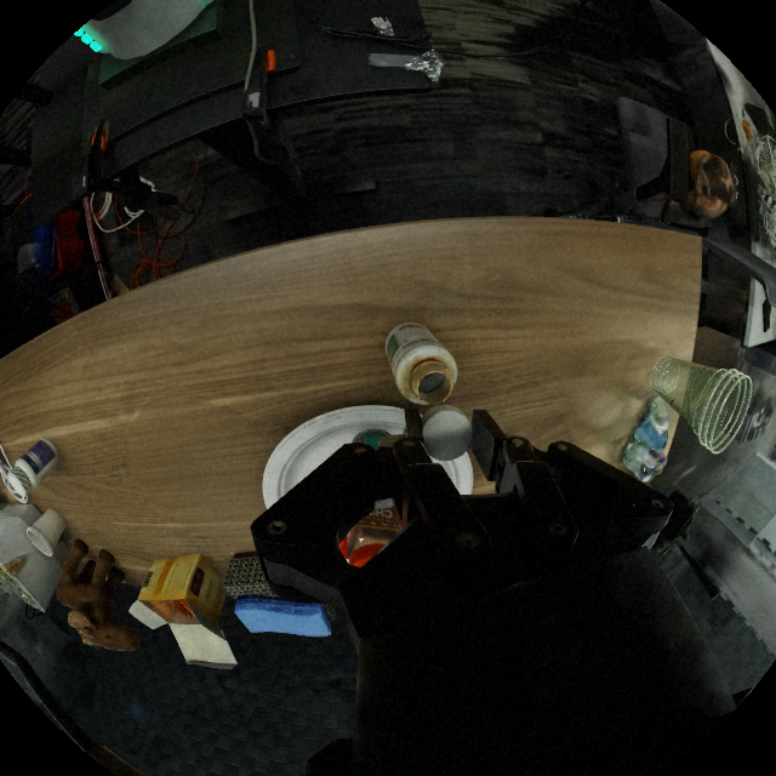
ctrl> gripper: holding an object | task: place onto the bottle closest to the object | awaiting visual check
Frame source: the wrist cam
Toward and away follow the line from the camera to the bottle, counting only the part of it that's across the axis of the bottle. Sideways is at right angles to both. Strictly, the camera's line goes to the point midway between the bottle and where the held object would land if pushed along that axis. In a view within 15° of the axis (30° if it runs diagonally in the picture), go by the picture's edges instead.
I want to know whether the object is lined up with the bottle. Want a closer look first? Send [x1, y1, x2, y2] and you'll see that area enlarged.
[350, 340, 510, 500]
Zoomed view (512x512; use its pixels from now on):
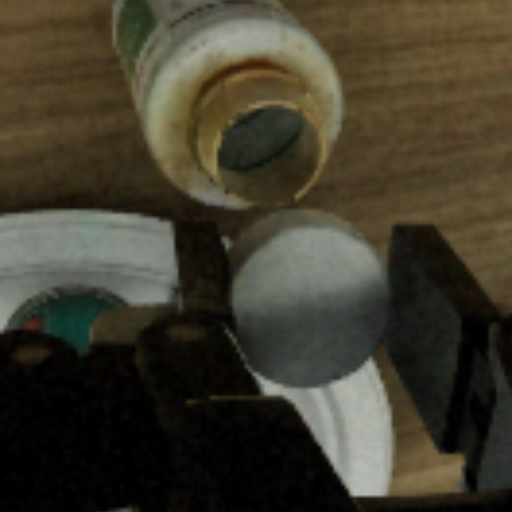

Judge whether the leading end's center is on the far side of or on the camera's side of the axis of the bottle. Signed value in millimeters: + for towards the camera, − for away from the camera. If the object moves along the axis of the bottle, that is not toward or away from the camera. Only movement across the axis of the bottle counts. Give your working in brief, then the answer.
Leading end at (297, 290), bottle at (269, 156)
Gap along the axis ≈ 31.7 mm
Pushed straight on, it lands at (255, 206)
Its miss has a component of 37.7 px away from the camera
Scale that way ≈ 4.67 px/mm
Offset = 37.7 / 4.67 = 8.1 mm
Answer: -8.1

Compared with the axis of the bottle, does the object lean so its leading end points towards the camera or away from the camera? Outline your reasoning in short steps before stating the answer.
Leading end at (297, 290)
10 mm back along its center line: (310, 308)
If it were straight, that would be at (313, 322)
The difference has a component of 13.2 px towards the camera
At about 5.18 px/mm, that's 13.2 / 5.18 = 2.5 mm
Its rear end leans asin(2.5 / 10) = 14° that way, so its leading end points away from the camera
Answer: Away
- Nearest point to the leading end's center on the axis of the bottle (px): (315, 234)
